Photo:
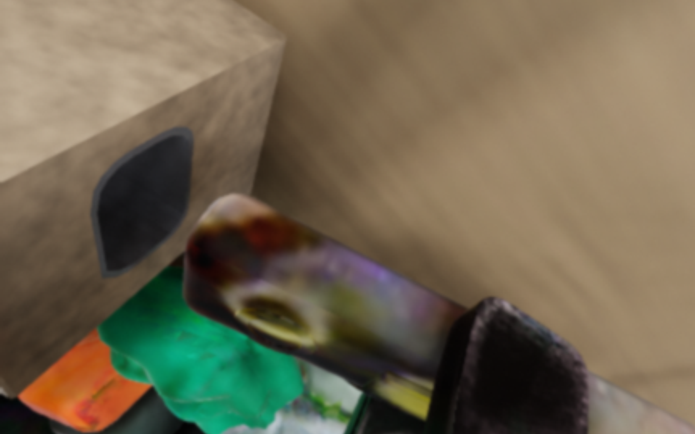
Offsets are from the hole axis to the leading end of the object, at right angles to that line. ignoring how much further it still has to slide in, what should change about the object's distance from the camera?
make it farther
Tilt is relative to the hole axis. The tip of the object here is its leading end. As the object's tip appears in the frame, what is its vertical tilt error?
Tip tilted down
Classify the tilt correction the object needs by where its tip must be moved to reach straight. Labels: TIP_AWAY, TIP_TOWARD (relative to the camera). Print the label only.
TIP_AWAY
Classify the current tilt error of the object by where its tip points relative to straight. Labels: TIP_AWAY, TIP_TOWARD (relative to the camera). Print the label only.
TIP_TOWARD
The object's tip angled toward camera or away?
toward
